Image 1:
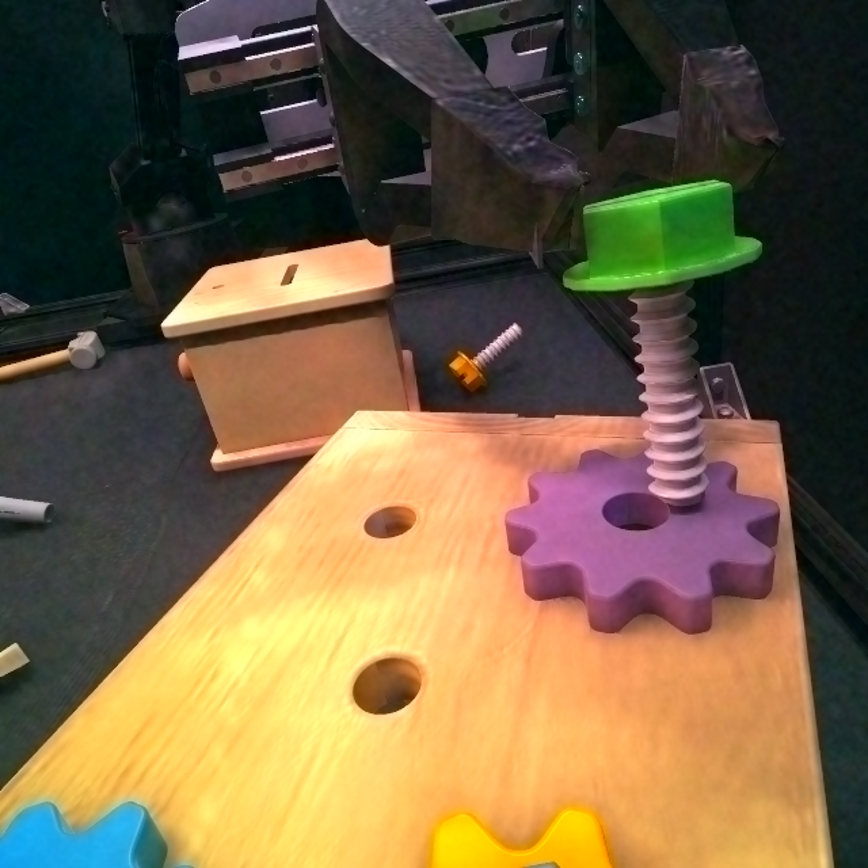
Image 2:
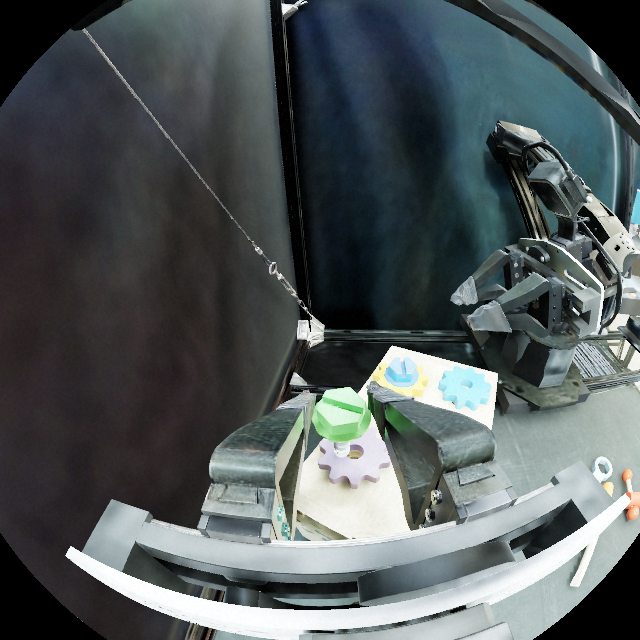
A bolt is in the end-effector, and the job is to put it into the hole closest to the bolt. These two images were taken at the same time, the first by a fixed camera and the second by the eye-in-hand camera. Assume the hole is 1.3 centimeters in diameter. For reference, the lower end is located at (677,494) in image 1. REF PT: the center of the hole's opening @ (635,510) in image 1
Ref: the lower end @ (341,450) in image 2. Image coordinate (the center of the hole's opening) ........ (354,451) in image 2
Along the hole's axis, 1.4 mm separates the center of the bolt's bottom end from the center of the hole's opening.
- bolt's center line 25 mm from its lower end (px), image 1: (666,380)
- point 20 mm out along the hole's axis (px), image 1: (633,425)
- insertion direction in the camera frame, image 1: [0.16, 0.87, 0.47]
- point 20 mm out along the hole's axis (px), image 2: (354,435)
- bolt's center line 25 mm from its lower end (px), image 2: (341,435)
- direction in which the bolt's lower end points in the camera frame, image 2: [0.07, 0.79, 0.61]
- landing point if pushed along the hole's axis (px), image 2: (341,451)
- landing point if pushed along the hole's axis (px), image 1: (677,500)
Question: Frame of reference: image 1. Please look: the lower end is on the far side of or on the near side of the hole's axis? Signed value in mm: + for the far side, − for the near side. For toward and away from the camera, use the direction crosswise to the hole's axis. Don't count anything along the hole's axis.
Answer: +3.9
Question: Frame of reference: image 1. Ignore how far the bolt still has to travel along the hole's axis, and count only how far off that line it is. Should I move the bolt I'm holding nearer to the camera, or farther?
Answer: I should move it nearer.
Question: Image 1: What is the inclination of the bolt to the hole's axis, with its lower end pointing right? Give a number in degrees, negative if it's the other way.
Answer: +4.6
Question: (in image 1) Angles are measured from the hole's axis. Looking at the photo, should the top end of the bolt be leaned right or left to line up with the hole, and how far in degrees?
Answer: Right, 4.6°
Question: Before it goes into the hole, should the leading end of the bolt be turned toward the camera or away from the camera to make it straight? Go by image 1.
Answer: away
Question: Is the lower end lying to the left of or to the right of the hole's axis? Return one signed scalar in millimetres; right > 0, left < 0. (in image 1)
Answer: +8.1
